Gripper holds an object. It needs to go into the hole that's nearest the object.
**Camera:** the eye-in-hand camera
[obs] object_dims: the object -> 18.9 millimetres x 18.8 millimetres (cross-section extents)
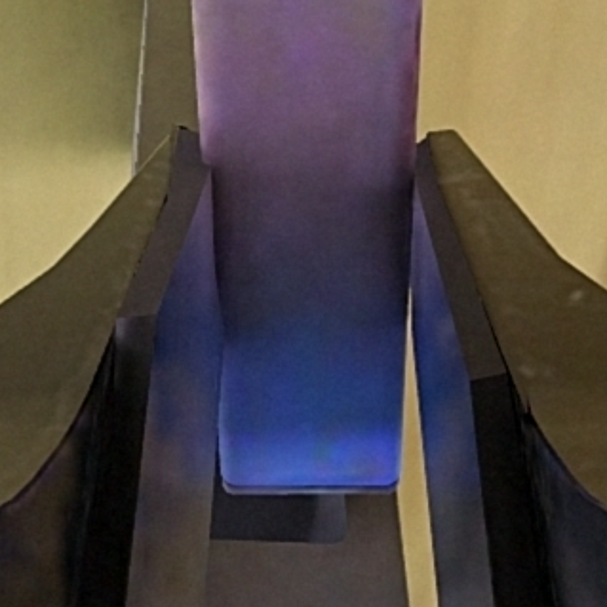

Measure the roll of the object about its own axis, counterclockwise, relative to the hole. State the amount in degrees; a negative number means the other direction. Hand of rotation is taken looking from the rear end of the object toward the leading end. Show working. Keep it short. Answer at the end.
Across its leading end, its midline runs from [226, 421] to [395, 421]
Matched to the hole, that would run from [226, 424] to [395, 418]
So it's rolled about 2° clockwise
Answer: -2
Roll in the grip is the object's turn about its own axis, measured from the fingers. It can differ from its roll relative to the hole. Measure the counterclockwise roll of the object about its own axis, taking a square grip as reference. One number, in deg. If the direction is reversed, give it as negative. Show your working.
Across its leading end, its midline runs from [226, 421] to [395, 421]
Square in the fingers, that would run from [226, 421] to [395, 421]
So it's rolled about 0°
Answer: 0
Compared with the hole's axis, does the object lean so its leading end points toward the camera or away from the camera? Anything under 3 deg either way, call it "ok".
ok
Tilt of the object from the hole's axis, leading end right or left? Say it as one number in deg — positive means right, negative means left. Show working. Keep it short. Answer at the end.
Leading end at [310, 421]
50 mm back along its center line: [307, 68]
If it were straight, that would be at [381, 68]
The difference has a component of 71.9 px left
At about 11.04 px/mm, that's 71.9 / 11.04 = 6.5 mm
Its rear end leans asin(6.5 / 50) = 7° that way, so its leading end points right
Answer: 7
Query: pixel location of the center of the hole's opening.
[257, 464]
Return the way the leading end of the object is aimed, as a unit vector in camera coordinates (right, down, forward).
[0.01, 0.82, 0.58]
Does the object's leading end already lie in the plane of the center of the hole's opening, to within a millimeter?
no
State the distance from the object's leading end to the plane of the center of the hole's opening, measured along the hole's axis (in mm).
9.5 mm
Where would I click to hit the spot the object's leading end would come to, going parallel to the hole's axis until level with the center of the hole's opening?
[299, 475]
